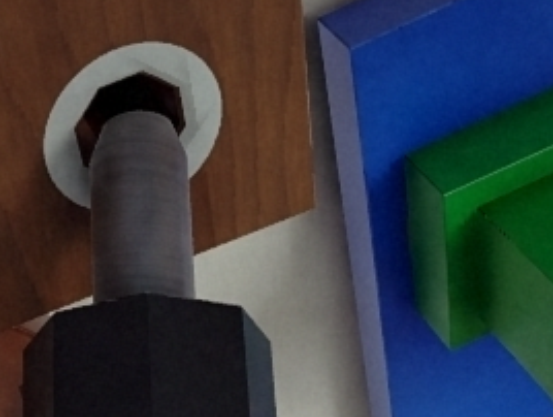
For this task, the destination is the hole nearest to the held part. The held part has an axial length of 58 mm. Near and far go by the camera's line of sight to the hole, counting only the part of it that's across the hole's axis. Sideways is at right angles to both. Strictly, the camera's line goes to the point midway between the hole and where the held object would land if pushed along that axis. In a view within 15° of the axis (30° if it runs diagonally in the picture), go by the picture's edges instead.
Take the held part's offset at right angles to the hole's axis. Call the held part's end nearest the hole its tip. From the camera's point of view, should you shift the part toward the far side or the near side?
The far side

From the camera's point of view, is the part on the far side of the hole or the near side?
The near side

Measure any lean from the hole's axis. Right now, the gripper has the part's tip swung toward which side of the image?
Right

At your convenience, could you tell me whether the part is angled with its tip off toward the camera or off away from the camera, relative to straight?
Toward

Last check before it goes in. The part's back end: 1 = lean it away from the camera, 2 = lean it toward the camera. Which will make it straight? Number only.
2

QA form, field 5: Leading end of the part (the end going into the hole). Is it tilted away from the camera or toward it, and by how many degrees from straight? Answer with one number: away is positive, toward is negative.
-15°
